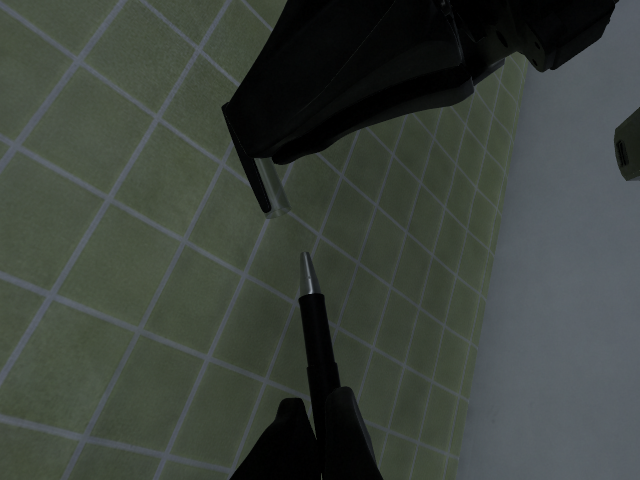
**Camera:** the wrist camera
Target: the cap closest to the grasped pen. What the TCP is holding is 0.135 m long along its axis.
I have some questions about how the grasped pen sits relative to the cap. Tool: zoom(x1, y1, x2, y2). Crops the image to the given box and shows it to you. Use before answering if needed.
zoom(160, 180, 360, 380)
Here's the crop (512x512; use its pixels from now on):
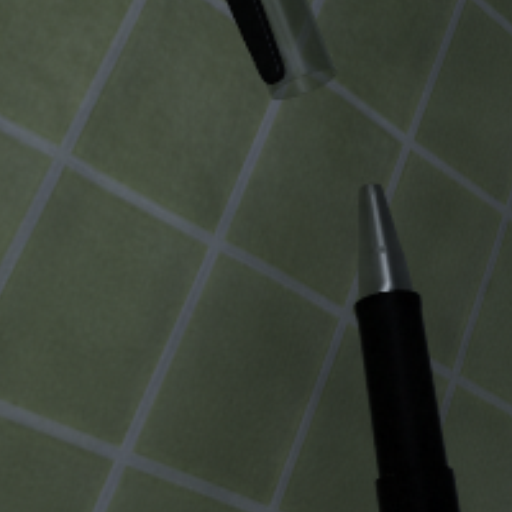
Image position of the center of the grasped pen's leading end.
[370, 187]
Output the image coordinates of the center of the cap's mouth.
[304, 84]
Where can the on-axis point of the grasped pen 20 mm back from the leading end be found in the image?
[392, 336]
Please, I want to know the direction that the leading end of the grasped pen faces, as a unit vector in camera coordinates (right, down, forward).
[-0.15, -0.91, 0.39]
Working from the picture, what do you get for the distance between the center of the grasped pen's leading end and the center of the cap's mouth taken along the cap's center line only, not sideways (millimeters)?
17.2
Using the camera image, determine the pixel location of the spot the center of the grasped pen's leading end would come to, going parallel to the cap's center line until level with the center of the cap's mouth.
[322, 68]
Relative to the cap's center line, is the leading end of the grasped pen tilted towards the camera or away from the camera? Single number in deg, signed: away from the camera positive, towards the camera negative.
14.1
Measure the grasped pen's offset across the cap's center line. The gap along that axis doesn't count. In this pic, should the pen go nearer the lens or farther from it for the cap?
Farther
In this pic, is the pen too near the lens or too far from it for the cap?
Too near
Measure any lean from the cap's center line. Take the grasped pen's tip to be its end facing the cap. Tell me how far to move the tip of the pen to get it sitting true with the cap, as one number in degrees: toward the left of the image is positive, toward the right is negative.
12.4°
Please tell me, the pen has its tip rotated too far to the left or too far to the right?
Too far to the right.
